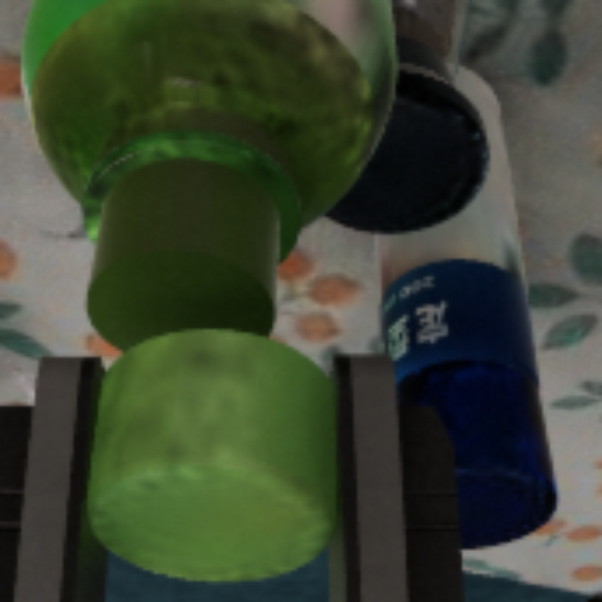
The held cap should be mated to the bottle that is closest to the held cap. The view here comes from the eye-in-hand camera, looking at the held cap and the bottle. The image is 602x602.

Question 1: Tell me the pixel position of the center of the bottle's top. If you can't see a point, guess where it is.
(180, 313)

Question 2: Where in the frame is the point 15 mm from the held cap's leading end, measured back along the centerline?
(211, 509)

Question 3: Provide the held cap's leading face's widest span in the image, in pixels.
237 px

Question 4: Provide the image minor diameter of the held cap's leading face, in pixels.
136 px

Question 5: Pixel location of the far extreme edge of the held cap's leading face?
(211, 464)

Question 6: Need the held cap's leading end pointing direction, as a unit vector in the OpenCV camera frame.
[0.06, -0.84, 0.54]

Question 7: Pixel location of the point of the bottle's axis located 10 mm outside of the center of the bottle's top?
(173, 373)

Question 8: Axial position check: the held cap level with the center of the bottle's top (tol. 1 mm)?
No

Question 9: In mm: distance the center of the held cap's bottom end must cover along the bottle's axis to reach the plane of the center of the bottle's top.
17.4 mm

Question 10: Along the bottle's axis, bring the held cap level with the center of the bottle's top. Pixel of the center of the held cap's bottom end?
(227, 294)

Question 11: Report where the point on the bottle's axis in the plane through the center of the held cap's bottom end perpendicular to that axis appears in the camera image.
(168, 420)

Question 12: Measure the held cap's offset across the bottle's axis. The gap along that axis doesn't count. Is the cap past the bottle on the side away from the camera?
No

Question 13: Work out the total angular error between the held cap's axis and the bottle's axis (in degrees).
1°
